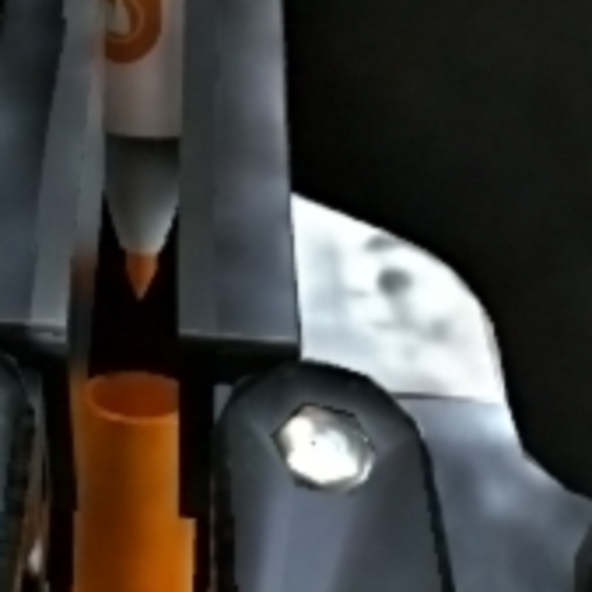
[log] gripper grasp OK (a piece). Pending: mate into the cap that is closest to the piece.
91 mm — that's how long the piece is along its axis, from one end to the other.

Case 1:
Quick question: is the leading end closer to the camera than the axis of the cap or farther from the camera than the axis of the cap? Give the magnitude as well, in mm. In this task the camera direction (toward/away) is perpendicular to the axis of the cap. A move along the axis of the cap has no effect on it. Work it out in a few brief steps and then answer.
Leading end at [139, 302], cap at [137, 396]
Gap along the axis ≈ 7.3 mm
Pushed straight in, it lands at [137, 384]
Its miss has a component of 11.1 px farther from the camera
Scale that way ≈ 4.91 px/mm
Offset = 11.1 / 4.91 = 2.3 mm
So: Farther, 2.3 mm
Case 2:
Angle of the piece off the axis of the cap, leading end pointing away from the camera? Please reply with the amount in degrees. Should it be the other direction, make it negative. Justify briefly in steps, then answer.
Leading end at [139, 302]
20 mm back along its center line: [145, 77]
If it were straight, that would be at [144, 76]
The difference has a component of 0.9 px closer to the camera
At about 2.25 px/mm, that's 0.9 / 2.25 = 0.4 mm
Its back end leans asin(0.4 / 20) = 1° that way, so its leading end points farther from the camera
So: 1
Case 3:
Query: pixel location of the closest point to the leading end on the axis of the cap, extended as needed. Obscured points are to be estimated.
[138, 312]
